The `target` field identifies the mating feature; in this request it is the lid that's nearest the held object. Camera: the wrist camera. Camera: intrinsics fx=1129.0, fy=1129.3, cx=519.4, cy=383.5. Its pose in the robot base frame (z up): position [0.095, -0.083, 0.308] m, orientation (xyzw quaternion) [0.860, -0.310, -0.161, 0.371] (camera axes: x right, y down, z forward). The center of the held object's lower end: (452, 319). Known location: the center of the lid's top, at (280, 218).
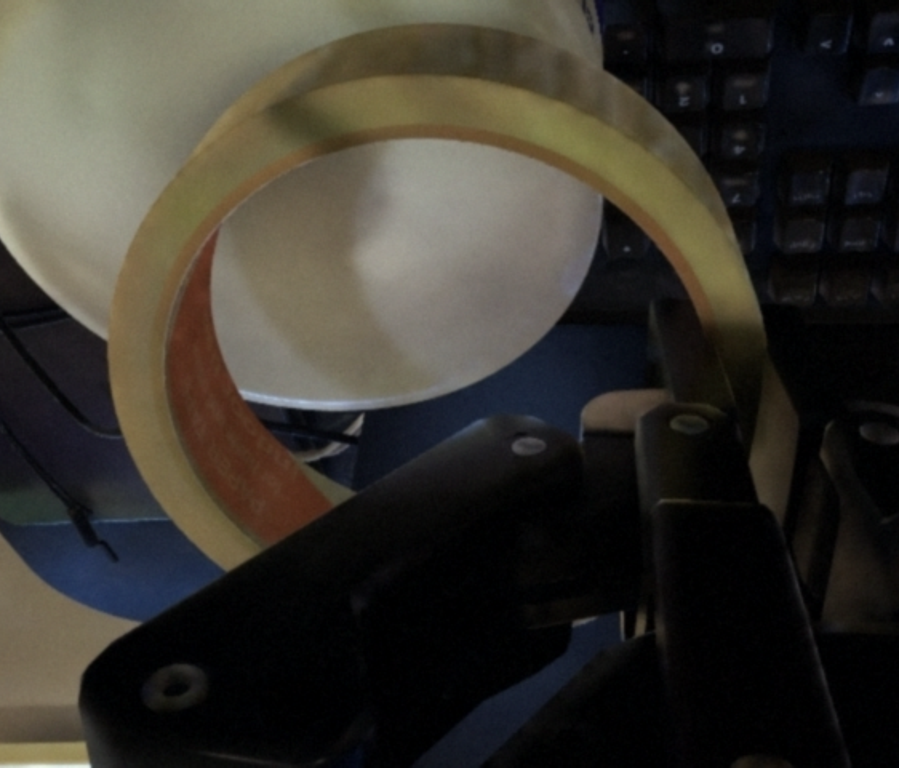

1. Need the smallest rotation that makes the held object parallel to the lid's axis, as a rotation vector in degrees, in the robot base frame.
[12, -12, 0]
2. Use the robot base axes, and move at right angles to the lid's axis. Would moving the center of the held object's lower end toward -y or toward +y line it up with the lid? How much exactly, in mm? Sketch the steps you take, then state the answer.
Move to the right ≈ -30.2 mm, along [0.57, -0.82, 0.00]
Move away from the viewer ≈ 0.2 mm, along [-0.82, -0.57, 0.00]
y: -30.2 × -0.82 + 0.2 × -0.57 = 24.6 mm
Answer: 24.6 mm +y
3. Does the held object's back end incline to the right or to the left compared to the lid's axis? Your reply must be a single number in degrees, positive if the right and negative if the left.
-3
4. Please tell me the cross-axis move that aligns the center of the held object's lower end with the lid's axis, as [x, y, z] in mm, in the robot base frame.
[-17.4, 24.7, 0.0]
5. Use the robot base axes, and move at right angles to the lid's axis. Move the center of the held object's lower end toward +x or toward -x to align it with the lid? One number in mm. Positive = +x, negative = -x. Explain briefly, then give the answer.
Move to the right ≈ -30.2 mm, along [0.57, -0.82, 0.00]
Move away from the viewer ≈ 0.2 mm, along [-0.82, -0.57, 0.00]
x: -30.2 × 0.57 + 0.2 × -0.82 = -17.4 mm
Answer: -17.4
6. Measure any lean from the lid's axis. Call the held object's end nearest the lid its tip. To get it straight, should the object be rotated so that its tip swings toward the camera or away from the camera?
Toward the camera
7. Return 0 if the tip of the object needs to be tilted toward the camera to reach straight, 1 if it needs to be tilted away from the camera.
0
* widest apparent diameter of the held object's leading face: 585 px
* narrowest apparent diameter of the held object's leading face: 520 px
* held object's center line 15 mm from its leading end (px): (444, 366)
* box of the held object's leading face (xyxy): [161, 23, 742, 546]
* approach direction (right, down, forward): [0.05, -0.74, 0.67]
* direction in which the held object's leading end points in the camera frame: [0.03, -0.52, 0.86]
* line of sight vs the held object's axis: 28°
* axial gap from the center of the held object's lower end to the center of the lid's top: 14.9 mm
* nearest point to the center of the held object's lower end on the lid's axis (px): (262, 279)
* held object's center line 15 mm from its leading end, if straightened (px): (443, 389)
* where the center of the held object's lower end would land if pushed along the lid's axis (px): (459, 257)
